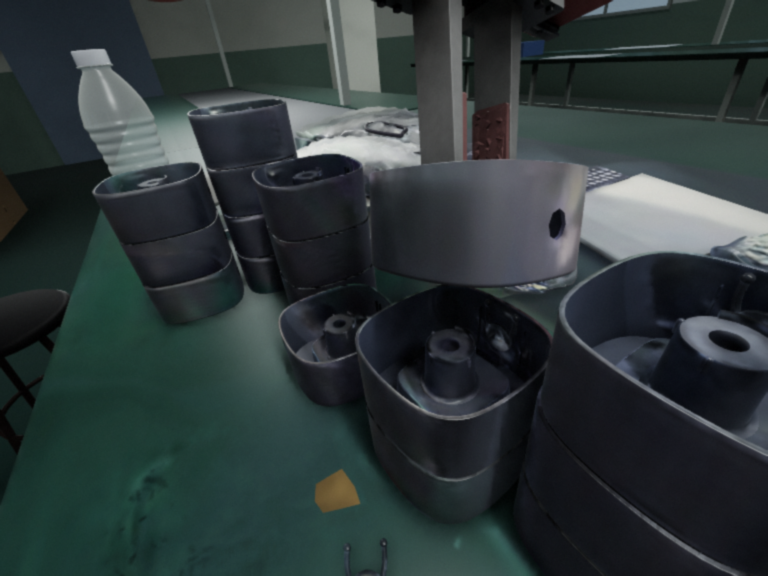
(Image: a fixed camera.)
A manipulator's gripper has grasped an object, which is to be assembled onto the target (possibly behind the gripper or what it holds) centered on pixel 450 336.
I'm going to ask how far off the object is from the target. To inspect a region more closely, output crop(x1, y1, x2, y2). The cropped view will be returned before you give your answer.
crop(260, 110, 650, 500)
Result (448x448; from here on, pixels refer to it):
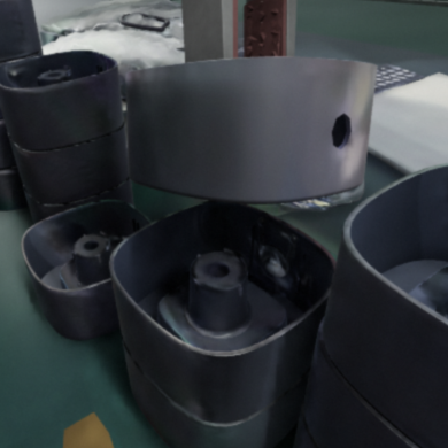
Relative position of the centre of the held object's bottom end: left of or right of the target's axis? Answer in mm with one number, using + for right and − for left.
7.1
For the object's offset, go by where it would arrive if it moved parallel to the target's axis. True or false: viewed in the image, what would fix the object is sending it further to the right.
False
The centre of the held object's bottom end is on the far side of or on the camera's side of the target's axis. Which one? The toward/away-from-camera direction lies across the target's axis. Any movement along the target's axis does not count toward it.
Far side
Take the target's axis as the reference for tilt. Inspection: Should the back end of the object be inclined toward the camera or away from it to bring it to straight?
The back end should be inclined 21° toward the camera.
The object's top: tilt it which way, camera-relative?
Toward the camera.
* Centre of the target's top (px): (219, 260)
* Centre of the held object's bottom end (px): (239, 180)
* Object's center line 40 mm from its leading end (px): (243, 78)
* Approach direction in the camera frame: [0.09, 0.83, 0.55]
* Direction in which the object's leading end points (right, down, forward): [0.01, 0.97, 0.23]
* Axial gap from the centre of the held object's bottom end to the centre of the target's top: 28.3 mm
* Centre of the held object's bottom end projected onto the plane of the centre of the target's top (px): (236, 234)
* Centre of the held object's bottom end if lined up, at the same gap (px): (220, 203)
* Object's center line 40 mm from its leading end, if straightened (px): (244, 83)
